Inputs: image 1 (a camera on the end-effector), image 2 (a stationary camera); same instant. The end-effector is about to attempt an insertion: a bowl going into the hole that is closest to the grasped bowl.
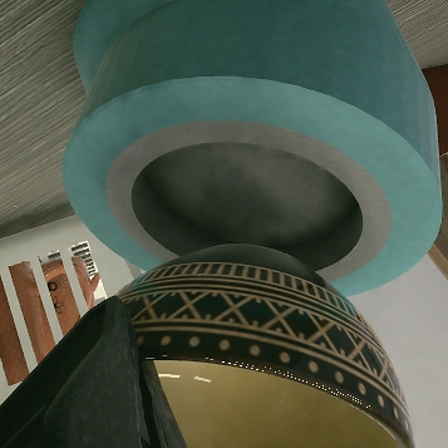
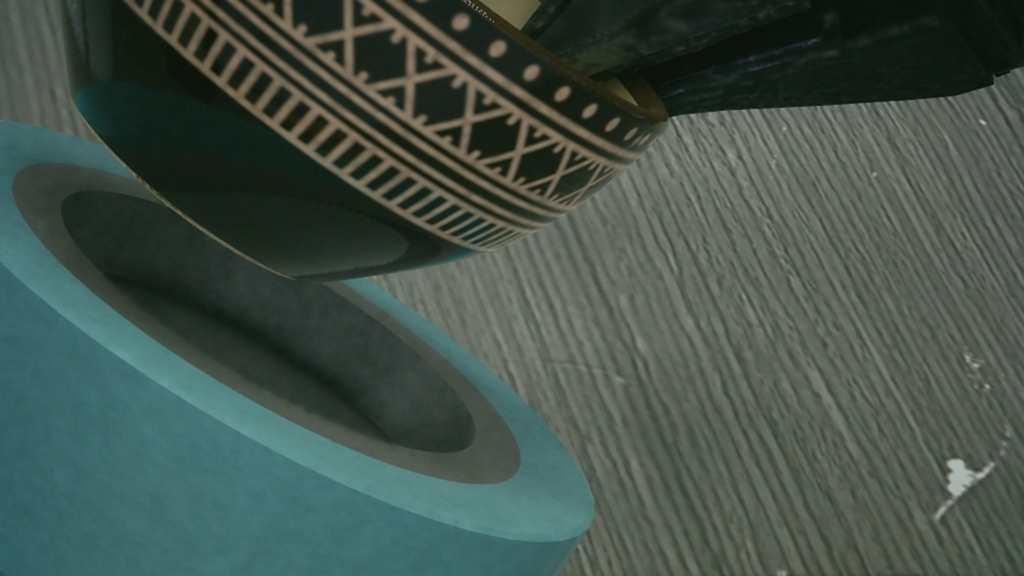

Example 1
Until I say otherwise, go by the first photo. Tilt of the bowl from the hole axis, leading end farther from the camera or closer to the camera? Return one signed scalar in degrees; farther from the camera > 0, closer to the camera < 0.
7.7

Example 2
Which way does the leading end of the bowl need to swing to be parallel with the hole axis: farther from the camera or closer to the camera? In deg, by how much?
7.7° closer

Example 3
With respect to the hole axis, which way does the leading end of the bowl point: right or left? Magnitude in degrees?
1.2° right

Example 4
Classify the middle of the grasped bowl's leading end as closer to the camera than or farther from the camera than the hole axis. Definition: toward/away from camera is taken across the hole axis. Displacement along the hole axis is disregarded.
Farther

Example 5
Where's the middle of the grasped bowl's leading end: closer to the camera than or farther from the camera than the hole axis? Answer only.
Farther

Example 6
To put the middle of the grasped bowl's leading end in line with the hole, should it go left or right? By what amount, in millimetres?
6.2 mm left

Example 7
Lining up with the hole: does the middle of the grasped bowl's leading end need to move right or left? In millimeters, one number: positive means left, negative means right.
6.2
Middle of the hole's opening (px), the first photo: (244, 220)
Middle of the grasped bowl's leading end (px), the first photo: (250, 288)
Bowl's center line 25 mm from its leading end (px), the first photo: (240, 346)
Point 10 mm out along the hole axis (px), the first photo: (240, 244)
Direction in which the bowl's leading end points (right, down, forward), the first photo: [0.17, -0.74, 0.65]
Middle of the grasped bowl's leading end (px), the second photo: (195, 186)
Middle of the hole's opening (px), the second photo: (272, 317)
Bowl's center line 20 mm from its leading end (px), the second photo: (266, 95)
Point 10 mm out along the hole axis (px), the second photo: (300, 270)
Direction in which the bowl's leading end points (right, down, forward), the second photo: [-0.62, 0.76, 0.17]
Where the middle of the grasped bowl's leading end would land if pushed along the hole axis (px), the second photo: (154, 257)
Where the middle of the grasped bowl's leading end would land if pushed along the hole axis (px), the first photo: (255, 255)

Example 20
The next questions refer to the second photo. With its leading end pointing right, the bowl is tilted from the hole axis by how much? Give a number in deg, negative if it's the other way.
-7.7

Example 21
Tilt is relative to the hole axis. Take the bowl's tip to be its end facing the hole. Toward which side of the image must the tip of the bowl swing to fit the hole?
Right
